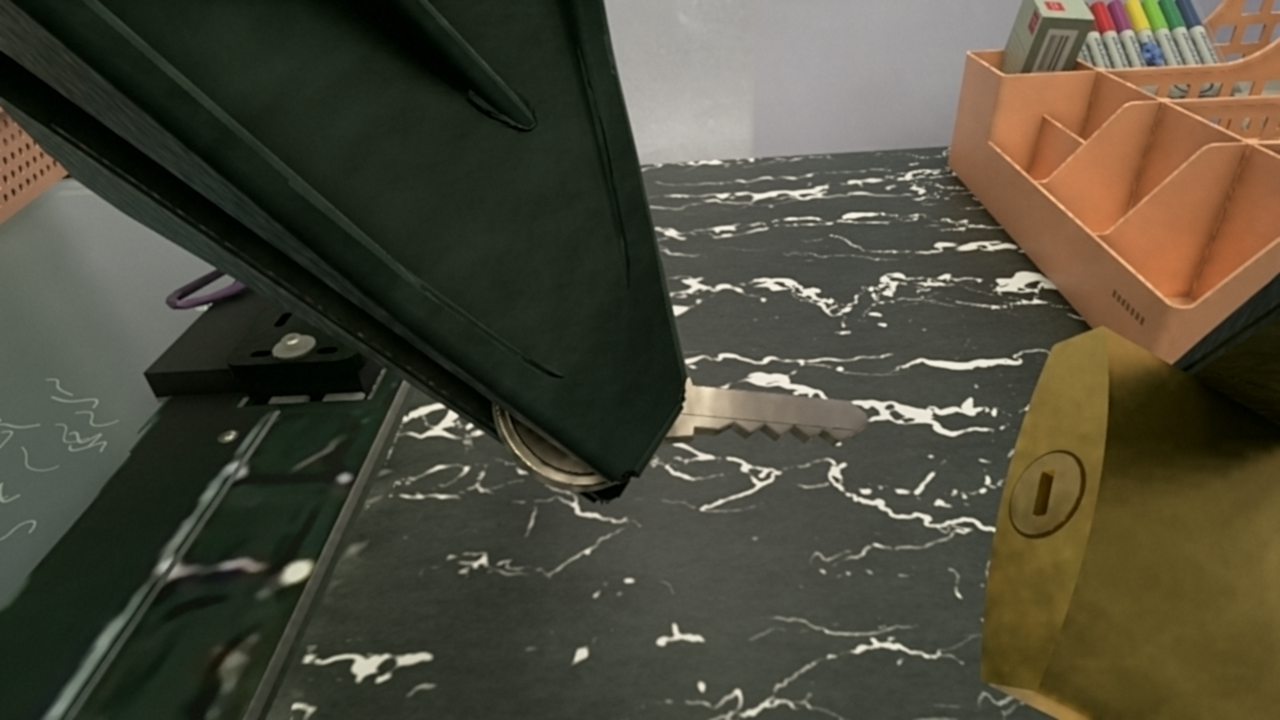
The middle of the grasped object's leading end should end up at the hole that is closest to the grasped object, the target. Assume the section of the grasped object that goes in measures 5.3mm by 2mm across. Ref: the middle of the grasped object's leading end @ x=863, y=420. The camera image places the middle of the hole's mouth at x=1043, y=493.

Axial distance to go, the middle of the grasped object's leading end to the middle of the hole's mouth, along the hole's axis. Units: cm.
2.64 cm

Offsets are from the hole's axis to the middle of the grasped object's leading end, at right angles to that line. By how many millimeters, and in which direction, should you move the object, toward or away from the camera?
3.8 mm away from the camera

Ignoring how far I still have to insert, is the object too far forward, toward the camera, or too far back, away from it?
It's too far forward.

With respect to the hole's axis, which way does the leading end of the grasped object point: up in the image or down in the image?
up

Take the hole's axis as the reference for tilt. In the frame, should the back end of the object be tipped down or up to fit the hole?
up

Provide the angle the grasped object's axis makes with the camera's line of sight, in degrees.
59°

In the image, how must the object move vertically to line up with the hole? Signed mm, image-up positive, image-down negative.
+2.1 mm

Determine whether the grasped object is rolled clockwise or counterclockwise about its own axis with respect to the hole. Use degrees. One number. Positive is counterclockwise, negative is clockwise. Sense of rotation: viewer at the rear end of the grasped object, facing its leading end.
12

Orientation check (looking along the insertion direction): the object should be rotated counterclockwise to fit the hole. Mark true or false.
False

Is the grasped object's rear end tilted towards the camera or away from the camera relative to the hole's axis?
towards

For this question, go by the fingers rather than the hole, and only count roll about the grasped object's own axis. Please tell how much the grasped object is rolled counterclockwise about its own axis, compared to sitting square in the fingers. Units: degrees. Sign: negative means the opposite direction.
15

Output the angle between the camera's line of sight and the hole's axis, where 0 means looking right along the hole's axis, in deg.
54°
